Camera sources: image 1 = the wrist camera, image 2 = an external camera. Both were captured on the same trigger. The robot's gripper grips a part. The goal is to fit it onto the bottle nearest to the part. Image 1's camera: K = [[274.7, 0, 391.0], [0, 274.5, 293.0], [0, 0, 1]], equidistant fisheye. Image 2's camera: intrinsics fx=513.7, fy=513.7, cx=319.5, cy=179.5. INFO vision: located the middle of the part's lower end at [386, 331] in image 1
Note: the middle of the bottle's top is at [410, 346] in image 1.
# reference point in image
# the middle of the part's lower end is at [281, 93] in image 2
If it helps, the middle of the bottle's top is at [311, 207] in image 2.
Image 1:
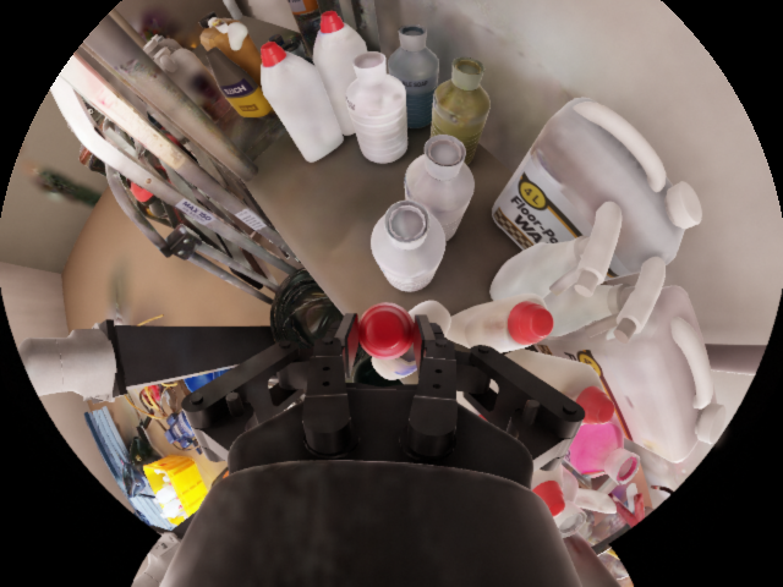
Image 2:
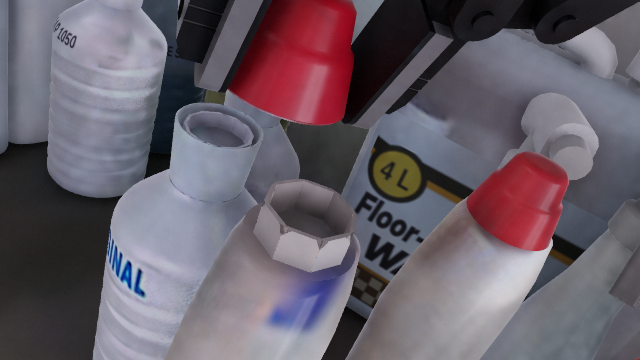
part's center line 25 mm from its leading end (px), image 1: [384, 330]
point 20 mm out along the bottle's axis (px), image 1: [410, 349]
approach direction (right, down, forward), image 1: [0.07, 0.10, 0.99]
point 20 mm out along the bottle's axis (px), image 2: [334, 149]
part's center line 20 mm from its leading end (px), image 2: [307, 20]
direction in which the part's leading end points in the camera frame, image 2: [-0.36, 0.82, 0.45]
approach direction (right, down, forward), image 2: [-0.32, 0.79, 0.52]
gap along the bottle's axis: 0.0278 m
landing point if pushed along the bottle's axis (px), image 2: [254, 177]
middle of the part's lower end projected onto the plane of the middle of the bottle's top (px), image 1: [389, 329]
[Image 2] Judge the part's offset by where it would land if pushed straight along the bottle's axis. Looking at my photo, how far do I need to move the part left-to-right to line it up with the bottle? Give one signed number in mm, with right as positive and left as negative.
+18.3 mm
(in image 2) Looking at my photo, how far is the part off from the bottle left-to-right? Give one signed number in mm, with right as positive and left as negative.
-18.3 mm
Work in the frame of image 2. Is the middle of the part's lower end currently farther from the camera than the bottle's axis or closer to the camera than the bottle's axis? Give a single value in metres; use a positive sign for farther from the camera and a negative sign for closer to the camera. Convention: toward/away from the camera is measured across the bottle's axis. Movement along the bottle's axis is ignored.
0.0047
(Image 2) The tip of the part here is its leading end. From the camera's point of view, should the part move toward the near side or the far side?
Toward the near side.
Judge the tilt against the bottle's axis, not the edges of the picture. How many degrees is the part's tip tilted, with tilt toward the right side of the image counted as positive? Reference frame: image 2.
-2°
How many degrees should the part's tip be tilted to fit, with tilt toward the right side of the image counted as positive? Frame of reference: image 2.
2°
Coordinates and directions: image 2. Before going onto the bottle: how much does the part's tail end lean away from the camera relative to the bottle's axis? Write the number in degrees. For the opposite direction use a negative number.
4
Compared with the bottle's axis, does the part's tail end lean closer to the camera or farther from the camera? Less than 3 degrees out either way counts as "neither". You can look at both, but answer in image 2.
farther
